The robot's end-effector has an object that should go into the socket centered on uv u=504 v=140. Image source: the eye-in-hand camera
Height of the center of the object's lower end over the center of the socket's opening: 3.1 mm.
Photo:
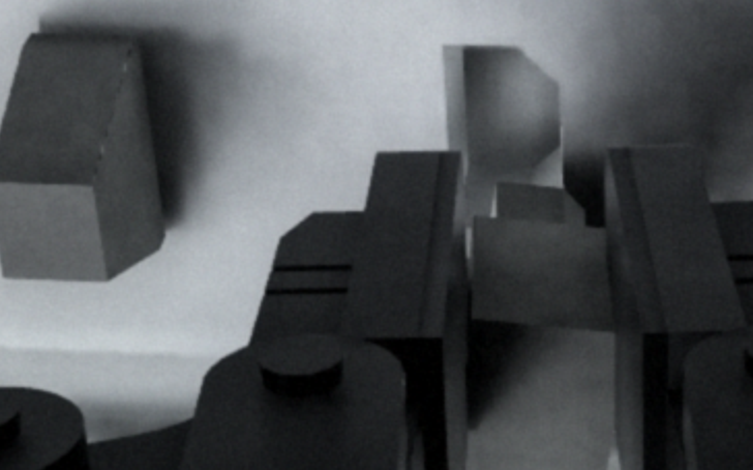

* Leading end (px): (530, 264)
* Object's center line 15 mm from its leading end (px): (532, 358)
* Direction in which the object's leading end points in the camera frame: [0.02, -0.51, 0.86]
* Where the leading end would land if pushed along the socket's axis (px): (533, 246)
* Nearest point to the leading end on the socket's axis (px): (500, 157)
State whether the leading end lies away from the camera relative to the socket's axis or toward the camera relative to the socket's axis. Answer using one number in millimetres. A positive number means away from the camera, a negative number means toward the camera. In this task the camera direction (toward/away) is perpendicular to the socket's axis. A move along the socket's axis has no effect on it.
+10.5
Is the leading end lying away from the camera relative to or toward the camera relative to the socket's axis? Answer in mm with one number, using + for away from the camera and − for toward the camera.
+10.5
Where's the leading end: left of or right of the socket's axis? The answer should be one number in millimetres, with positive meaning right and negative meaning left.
+4.4
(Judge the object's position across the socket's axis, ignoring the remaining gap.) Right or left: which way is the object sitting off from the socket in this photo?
right
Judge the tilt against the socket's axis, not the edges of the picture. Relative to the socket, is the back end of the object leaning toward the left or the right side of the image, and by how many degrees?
Toward the right side, 6.0 degrees
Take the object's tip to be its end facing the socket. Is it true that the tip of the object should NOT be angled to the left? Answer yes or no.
yes
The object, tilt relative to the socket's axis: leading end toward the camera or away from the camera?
Away
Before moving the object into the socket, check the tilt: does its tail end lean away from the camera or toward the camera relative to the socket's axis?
Toward
